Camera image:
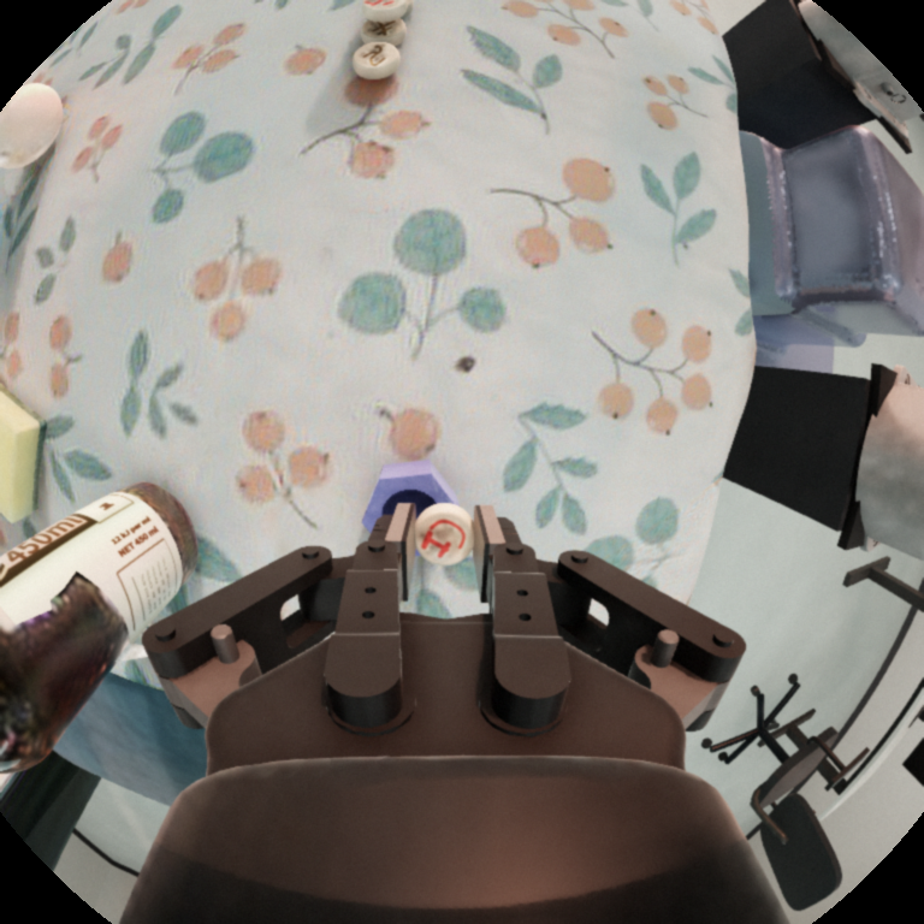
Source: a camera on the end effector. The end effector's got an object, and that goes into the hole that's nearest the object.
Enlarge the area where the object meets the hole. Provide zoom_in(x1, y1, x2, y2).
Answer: zoom_in(340, 430, 530, 620)
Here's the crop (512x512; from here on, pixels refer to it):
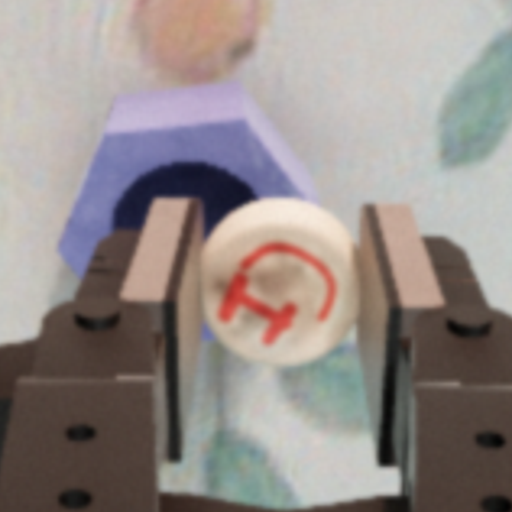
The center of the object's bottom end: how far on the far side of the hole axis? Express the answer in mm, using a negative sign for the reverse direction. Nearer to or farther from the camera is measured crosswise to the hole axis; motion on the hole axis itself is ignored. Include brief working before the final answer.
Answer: Leading end at (280, 268), hole at (189, 238)
Gap along the axis ≈ 12.5 mm
Pushed straight in, it lands at (275, 237)
Its miss has a component of 4.9 px away from the camera
Scale that way ≈ 5.81 px/mm
Offset = 4.9 / 5.81 = 0.8 mm
So: 0.8
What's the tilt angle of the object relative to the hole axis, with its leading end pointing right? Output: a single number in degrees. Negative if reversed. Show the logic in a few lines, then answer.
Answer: Leading end at (280, 268)
10 mm back along its center line: (280, 297)
If it were straight, that would be at (285, 297)
The difference has a component of 5.7 px left
At about 7.13 px/mm, that's 5.7 / 7.13 = 0.8 mm
Its rear end leans asin(0.8 / 10) = 5° that way, so its leading end points right
So: 5
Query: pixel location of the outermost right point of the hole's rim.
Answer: (269, 232)
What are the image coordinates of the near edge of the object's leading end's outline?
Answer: (276, 194)
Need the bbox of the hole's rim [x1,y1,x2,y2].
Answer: [109, 162, 269, 309]
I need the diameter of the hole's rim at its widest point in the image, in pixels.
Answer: 160 px
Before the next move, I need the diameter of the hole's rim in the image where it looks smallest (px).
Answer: 147 px
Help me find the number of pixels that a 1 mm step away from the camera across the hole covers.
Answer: 5.8
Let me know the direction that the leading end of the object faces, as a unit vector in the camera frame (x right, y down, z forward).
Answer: [-0.03, -0.24, 0.97]
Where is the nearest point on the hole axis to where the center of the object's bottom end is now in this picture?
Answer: (188, 269)
